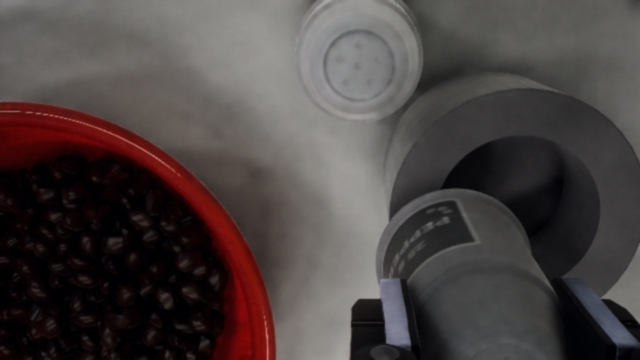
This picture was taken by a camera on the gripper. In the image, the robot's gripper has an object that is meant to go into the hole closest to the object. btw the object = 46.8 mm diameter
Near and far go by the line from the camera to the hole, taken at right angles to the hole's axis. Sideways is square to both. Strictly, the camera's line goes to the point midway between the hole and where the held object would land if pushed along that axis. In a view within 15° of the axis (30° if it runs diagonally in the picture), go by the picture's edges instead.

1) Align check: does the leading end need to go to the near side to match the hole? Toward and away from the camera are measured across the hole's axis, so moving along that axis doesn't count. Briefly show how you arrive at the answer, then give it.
Leading end at [452, 261], hole at [516, 215]
Gap along the axis ≈ 5.2 mm
Pushed straight in, it lands at [449, 255]
Its miss has a component of 5.0 px to the far side
Scale that way ≈ 3.05 px/mm
Offset = 5.0 / 3.05 = 1.6 mm
Answer: yes
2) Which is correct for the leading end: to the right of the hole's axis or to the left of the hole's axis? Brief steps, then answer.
Leading end at [452, 261], hole at [516, 215]
Gap along the axis ≈ 5.2 mm
Pushed straight in, it lands at [449, 255]
Its miss has a component of 78.1 px left
Scale that way ≈ 3.28 px/mm
Offset = 78.1 / 3.28 = 23.8 mm
Answer: left
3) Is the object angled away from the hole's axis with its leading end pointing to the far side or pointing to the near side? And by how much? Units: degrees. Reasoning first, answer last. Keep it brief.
Leading end at [452, 261]
50 mm back along its center line: [484, 336]
If it were straight, that would be at [481, 340]
The difference has a component of 1.8 px to the near side
At about 3.95 px/mm, that's 1.8 / 3.95 = 0.5 mm
Its tail end leans asin(0.5 / 50) = 1° that way, so its leading end points to the far side
Answer: 1° to the far side
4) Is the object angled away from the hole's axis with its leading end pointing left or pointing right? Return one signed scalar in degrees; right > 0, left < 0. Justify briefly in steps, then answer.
Leading end at [452, 261]
50 mm back along its center line: [484, 336]
If it were straight, that would be at [481, 340]
The difference has a component of 4.0 px right
At about 4.31 px/mm, that's 4.0 / 4.31 = 0.9 mm
Its tail end leans asin(0.9 / 50) = 1° that way, so its leading end points left
Answer: -1
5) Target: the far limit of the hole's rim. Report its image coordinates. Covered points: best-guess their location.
[552, 281]
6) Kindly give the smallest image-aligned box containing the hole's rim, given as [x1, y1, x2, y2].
[435, 136, 600, 290]
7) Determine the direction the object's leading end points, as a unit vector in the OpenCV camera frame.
[0.04, -0.23, 0.97]
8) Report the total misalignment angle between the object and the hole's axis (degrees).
1
